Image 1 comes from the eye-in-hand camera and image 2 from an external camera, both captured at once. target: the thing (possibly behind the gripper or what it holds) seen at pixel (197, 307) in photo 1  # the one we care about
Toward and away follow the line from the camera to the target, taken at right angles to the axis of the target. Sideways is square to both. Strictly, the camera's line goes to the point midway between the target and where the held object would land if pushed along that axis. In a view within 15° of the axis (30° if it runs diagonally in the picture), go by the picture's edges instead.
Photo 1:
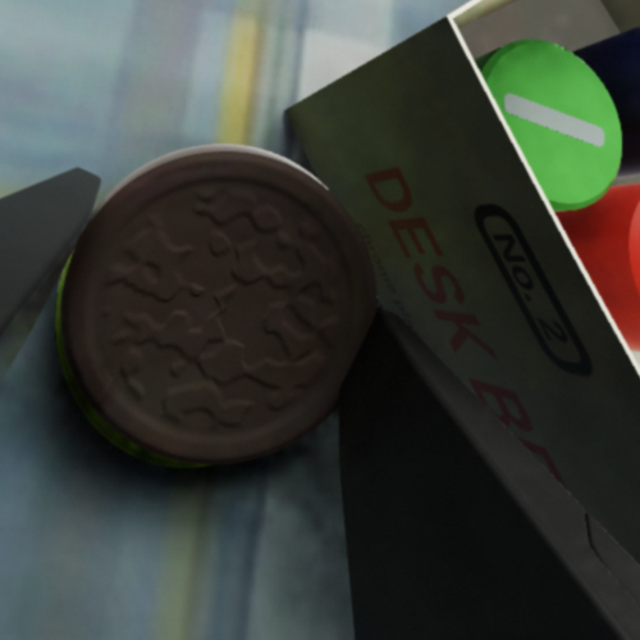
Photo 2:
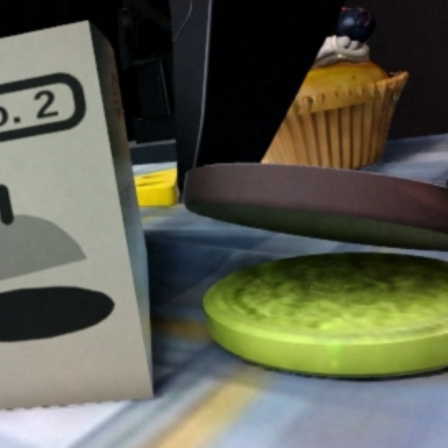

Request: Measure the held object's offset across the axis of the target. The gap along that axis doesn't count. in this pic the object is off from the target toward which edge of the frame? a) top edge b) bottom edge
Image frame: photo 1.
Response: a
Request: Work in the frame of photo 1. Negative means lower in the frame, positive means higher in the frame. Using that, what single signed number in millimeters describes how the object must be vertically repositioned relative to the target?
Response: -2.9 mm
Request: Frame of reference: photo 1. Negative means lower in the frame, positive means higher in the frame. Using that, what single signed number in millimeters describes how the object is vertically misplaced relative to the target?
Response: +2.9 mm
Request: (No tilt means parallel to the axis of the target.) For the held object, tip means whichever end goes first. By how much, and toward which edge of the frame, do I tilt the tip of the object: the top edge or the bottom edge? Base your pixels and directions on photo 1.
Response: 22° toward the bottom edge
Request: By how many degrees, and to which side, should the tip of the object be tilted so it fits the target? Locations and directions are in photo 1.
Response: 9° to the left
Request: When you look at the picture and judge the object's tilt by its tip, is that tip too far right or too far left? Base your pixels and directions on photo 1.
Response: The tip is too far right.
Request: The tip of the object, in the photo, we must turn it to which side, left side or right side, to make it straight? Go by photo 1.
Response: left
